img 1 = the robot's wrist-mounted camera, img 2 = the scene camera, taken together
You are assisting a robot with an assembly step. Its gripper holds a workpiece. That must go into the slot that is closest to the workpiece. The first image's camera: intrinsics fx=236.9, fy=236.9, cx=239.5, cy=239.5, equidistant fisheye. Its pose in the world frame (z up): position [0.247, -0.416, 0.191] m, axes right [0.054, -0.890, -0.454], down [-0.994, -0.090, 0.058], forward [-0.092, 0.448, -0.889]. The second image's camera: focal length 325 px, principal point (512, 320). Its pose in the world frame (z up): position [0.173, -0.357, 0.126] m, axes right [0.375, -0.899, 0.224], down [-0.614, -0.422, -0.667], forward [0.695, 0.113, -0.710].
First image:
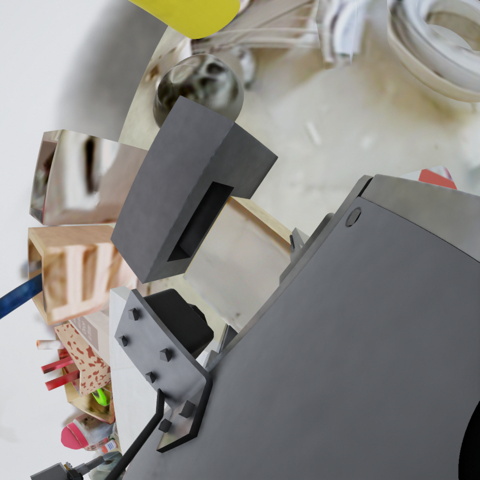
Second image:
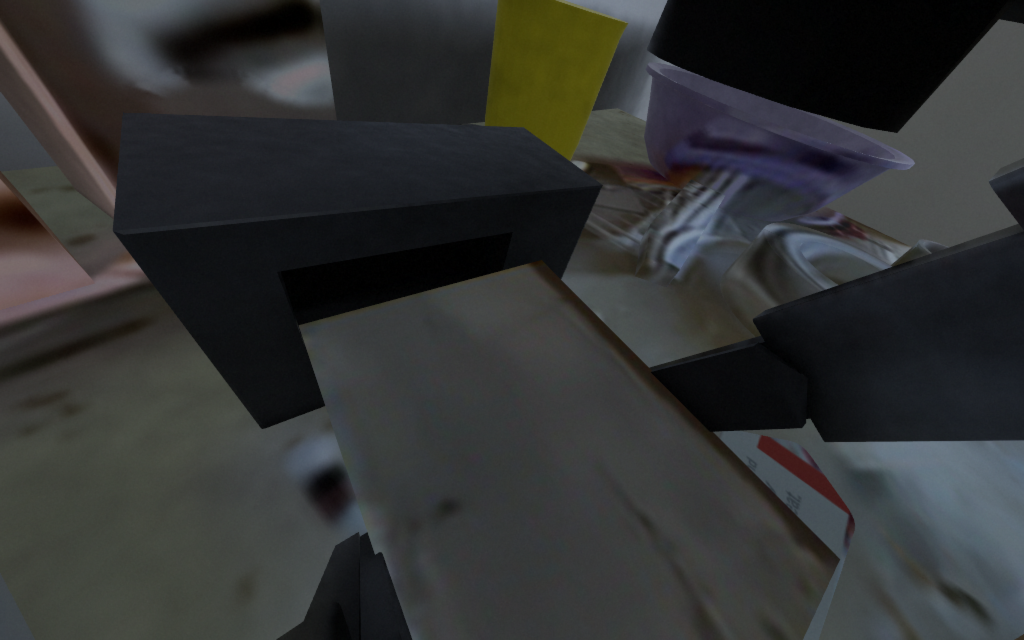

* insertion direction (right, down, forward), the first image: [-0.71, -0.63, 0.32]
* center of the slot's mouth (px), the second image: (416, 285)
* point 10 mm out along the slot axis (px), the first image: (208, 232)
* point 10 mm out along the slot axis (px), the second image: (429, 305)
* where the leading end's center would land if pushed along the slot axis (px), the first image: (199, 223)
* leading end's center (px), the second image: (441, 321)
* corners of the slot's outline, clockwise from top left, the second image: (277, 271), (512, 232), (496, 292), (304, 346)
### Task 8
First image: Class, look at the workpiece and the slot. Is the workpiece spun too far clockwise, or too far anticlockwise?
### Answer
anticlockwise
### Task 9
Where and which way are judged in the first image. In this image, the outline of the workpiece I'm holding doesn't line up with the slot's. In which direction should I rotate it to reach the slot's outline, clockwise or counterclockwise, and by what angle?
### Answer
Clockwise, 2°.
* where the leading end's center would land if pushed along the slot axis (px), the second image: (418, 283)
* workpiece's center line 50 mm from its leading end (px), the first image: (269, 287)
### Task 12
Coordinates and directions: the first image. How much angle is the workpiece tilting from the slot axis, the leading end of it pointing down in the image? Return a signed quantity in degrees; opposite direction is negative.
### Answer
0
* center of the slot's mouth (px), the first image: (199, 224)
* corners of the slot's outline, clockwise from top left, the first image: (212, 181), (234, 187), (190, 257), (166, 261)
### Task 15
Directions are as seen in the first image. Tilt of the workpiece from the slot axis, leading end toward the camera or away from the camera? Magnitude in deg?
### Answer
away, 1 deg
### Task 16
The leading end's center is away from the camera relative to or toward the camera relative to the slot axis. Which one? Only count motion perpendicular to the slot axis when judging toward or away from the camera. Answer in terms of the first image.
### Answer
toward
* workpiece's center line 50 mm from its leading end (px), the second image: (540, 474)
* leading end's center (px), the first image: (215, 238)
